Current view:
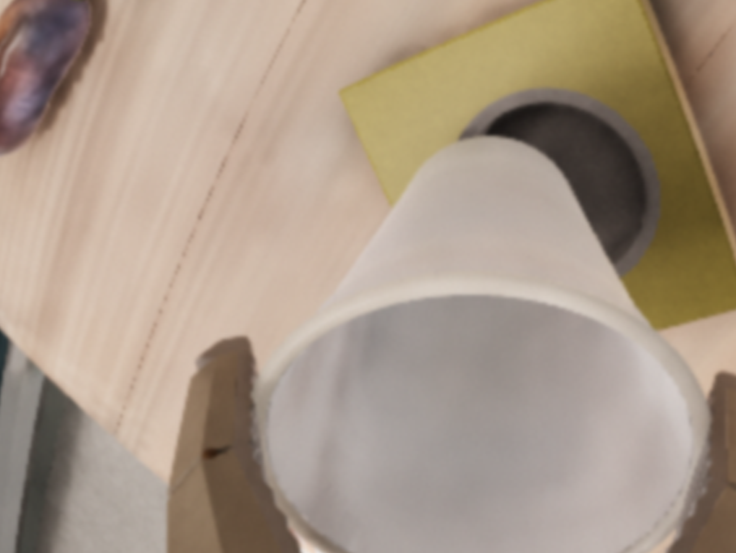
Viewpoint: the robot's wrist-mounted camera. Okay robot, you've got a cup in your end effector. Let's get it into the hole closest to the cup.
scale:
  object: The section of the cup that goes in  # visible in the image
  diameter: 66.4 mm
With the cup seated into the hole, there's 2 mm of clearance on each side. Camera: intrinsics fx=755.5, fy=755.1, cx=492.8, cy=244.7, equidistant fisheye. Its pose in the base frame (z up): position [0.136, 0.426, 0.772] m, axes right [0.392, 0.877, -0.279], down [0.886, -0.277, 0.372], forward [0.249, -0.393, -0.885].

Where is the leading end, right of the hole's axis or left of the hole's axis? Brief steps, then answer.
Leading end at x=489, y=212, hole at x=551, y=196
Gap along the axis ≈ 10.1 mm
Pushed straight in, it lands at x=497, y=203
Its miss has a component of 53.9 px left
Scale that way ≈ 2.61 px/mm
Offset = 53.9 / 2.61 = 20.7 mm
Final answer: left
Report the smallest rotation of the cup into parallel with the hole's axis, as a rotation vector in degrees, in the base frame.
[11, -13, 0]
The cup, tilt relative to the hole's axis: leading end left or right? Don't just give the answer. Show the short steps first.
Leading end at x=489, y=212
50 mm back along its center line: x=487, y=288
If it were straight, that would be at x=443, y=267
The difference has a component of 41.1 px right
At about 3.12 px/mm, that's 41.1 / 3.12 = 13.2 mm
Its tail end leans asin(13.2 / 50) = 15° that way, so its leading end points left
Final answer: left
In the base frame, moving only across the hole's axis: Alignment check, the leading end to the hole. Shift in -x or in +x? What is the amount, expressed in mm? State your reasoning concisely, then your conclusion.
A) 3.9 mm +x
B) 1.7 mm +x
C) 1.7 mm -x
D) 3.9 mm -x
Move right ≈ 20.6 mm, along [0.41, 0.91, 0.00]
Move down in the image ≈ -5.0 mm, along [0.91, -0.41, 0.00]
x: 20.6 × 0.41 + -5.0 × 0.91 = 3.9 mm
Final answer: A
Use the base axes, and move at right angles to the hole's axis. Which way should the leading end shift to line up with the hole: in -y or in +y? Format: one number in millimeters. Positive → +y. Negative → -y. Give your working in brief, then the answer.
Move right ≈ 20.6 mm, along [0.41, 0.91, 0.00]
Move down in the image ≈ -5.0 mm, along [0.91, -0.41, 0.00]
y: 20.6 × 0.91 + -5.0 × -0.41 = 20.8 mm
Final answer: 20.8
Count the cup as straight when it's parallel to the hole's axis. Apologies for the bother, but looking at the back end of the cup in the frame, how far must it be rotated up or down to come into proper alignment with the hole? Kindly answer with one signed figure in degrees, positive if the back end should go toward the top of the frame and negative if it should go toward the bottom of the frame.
+7°
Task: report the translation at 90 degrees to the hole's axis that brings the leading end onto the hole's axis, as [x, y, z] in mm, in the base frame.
[3.9, 20.9, 0.0]
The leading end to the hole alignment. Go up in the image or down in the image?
up
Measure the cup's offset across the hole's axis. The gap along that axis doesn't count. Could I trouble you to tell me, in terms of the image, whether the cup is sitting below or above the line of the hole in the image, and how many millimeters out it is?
Below, 5.0 mm
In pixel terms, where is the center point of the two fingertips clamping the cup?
x=484, y=382
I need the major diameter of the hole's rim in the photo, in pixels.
190 px
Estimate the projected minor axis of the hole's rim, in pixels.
175 px
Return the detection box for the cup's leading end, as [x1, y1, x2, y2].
[407, 135, 572, 282]
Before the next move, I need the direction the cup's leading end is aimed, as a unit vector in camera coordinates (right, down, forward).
[0.01, -0.50, 0.86]
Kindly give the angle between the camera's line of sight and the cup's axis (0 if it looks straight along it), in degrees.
28°
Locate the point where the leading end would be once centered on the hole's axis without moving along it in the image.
x=545, y=205
